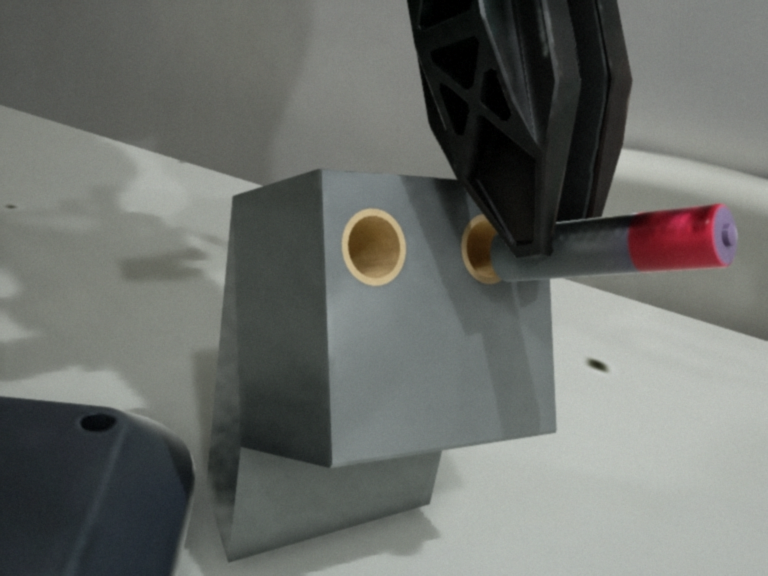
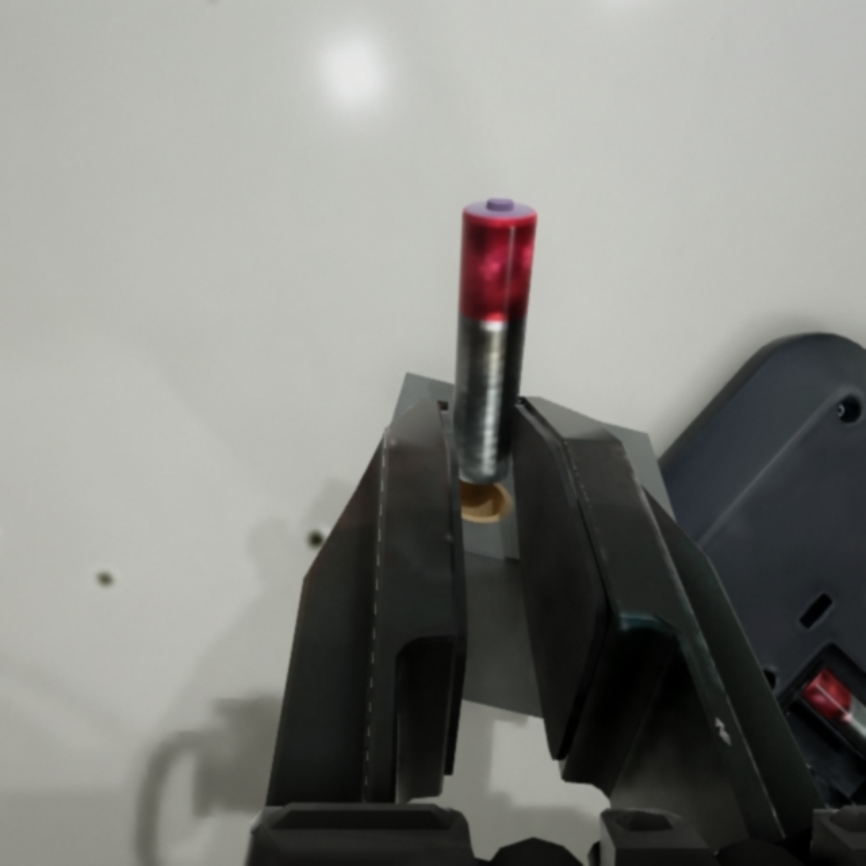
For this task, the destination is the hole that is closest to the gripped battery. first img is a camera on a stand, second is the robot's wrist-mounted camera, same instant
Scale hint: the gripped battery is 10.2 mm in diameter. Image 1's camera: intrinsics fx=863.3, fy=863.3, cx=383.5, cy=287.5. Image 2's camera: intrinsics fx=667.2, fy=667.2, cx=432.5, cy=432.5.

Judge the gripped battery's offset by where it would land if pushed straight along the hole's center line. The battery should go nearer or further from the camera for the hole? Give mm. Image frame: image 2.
Nearer, 2 mm.
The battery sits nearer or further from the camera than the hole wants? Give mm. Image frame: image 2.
Further, 2 mm.
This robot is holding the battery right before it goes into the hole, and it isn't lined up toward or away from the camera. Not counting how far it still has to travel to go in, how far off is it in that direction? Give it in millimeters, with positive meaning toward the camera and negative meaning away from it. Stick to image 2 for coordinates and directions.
-2 mm
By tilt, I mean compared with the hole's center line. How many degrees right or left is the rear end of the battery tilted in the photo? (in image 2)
12° left.
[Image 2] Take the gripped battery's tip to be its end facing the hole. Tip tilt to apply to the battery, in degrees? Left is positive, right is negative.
+12°
